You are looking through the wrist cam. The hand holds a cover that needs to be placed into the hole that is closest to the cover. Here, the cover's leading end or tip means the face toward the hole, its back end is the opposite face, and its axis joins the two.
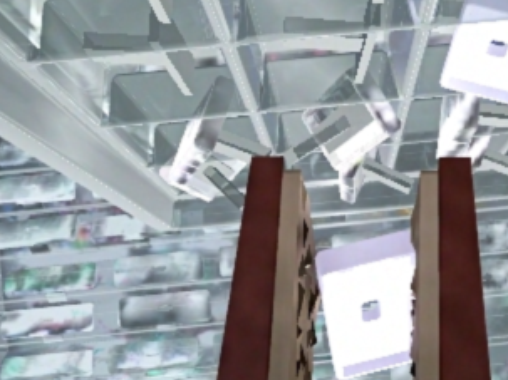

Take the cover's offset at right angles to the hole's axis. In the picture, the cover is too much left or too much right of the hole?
Too much right
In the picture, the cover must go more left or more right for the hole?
More left
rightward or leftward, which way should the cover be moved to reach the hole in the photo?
leftward
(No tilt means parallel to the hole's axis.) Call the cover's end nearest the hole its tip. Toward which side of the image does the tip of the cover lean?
Left
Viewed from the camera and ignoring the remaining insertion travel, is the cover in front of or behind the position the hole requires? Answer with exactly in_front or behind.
behind
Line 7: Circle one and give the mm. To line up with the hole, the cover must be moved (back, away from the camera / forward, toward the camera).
Forward, toward the camera, 2.3 mm
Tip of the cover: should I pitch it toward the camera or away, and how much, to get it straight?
Toward, 22°
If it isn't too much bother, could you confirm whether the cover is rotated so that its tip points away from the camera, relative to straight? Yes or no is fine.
Yes
